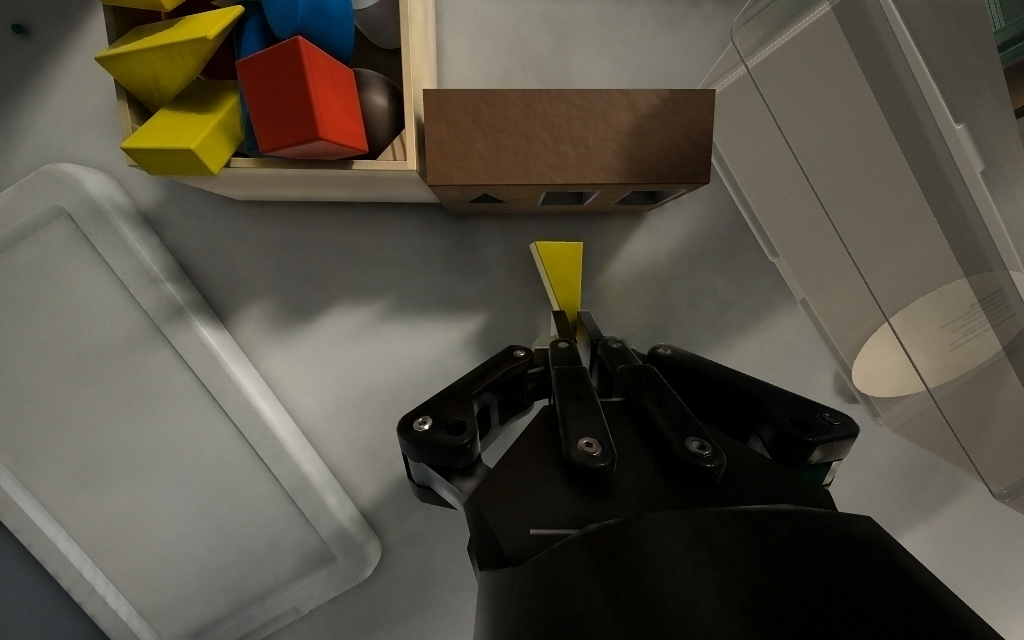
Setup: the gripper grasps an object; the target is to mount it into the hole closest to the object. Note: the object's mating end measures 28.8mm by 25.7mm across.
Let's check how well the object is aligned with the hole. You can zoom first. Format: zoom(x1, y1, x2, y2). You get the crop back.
zoom(460, 160, 650, 350)
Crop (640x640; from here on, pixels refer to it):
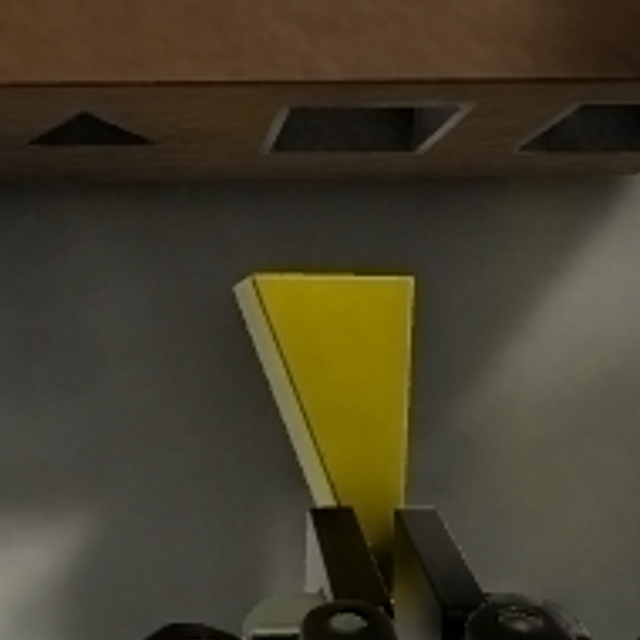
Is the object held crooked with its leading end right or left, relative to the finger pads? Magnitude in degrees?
2° right
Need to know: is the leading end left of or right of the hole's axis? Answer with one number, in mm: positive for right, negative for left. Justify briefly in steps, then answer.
Leading end at (317, 281), hole at (358, 131)
Gap along the axis ≈ 24.9 mm
Pushed straight in, it lands at (317, 125)
Its miss has a component of 41.3 px left
Scale that way ≈ 6.11 px/mm
Offset = 41.3 / 6.11 = 6.8 mm
Final answer: -6.8
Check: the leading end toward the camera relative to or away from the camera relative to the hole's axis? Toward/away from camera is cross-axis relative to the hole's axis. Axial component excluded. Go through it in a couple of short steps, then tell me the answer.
Leading end at (317, 281), hole at (358, 131)
Gap along the axis ≈ 24.9 mm
Pushed straight in, it lands at (317, 125)
Its miss has a component of 8.7 px toward the camera
Scale that way ≈ 1.56 px/mm
Offset = 8.7 / 1.56 = 5.6 mm
Final answer: Toward
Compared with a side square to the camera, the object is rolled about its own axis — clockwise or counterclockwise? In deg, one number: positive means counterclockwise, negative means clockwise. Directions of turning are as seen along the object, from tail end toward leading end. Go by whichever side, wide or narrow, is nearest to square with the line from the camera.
-10
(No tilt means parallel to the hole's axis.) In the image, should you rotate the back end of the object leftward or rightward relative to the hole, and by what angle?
Rightward, 2°
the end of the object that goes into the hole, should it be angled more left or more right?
left
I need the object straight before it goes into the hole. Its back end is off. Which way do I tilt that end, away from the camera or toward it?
Toward the camera.
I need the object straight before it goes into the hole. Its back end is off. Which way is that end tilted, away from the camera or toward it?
Away from the camera.
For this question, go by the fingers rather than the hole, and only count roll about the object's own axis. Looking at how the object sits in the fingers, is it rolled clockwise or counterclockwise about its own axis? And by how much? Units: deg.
3° clockwise
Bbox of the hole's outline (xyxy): [268, 105, 464, 153]
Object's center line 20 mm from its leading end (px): (312, 402)
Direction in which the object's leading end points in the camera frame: [0.01, -0.98, -0.18]
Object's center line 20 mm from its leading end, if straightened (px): (317, 402)
